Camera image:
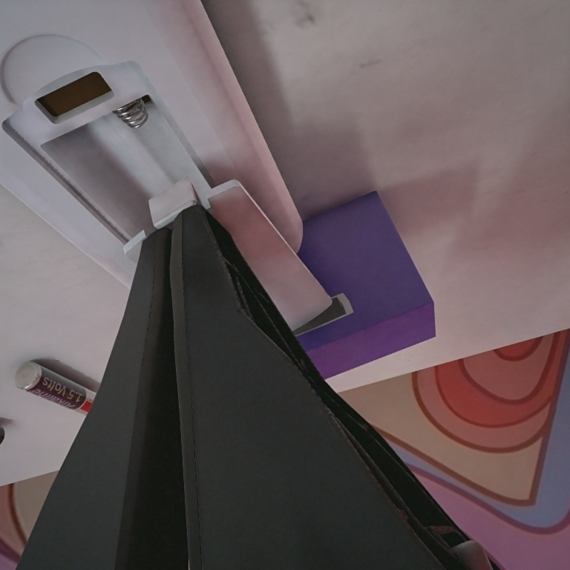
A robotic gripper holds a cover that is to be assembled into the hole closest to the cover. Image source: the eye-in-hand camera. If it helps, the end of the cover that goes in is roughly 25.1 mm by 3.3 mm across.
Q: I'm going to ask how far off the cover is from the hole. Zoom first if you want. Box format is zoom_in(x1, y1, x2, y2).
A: zoom_in(120, 150, 430, 460)
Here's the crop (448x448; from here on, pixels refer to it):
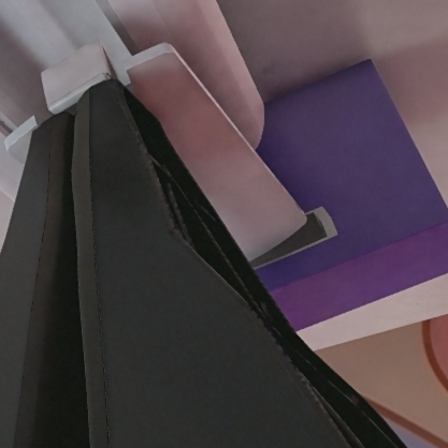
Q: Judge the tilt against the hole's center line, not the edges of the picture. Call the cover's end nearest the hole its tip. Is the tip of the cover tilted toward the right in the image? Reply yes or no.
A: yes
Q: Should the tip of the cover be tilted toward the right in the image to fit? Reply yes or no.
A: no
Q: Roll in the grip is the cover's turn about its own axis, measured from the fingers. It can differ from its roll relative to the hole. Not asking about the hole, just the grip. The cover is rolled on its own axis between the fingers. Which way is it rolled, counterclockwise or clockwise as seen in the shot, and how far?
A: Counterclockwise, 2°
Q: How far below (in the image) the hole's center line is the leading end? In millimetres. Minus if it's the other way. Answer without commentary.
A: 0.5
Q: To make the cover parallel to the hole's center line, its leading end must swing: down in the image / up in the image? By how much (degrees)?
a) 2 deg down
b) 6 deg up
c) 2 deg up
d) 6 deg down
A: a
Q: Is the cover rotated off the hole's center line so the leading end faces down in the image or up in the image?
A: up
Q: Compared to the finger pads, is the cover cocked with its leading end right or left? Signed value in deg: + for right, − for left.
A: 1
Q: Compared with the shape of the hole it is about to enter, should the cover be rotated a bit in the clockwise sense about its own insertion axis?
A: Yes
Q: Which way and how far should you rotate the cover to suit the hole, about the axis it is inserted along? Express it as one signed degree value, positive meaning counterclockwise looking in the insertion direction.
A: -5°
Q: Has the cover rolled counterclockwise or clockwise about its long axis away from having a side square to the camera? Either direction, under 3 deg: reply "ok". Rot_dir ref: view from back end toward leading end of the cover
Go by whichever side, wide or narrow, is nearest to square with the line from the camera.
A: clockwise
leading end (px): (254, 252)
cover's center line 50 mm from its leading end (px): (127, 135)
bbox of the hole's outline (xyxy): [186, 210, 328, 291]
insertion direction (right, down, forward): [0.28, 0.44, 0.85]
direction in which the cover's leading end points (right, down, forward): [0.37, 0.39, 0.84]
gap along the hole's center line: 0.5 mm
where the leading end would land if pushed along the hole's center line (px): (255, 253)
